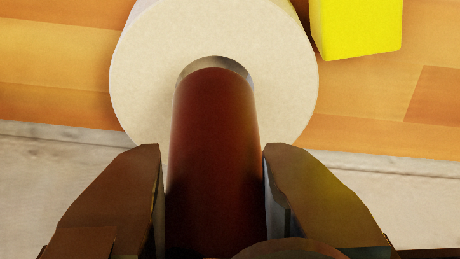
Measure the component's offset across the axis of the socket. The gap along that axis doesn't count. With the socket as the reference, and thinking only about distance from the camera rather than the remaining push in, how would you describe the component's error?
Closer to the camera than the target
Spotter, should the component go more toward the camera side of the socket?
No
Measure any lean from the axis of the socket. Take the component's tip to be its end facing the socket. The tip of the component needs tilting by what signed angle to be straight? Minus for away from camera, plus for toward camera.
-8.3°
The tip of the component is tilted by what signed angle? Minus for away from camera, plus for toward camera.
+8.3°
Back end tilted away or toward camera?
away
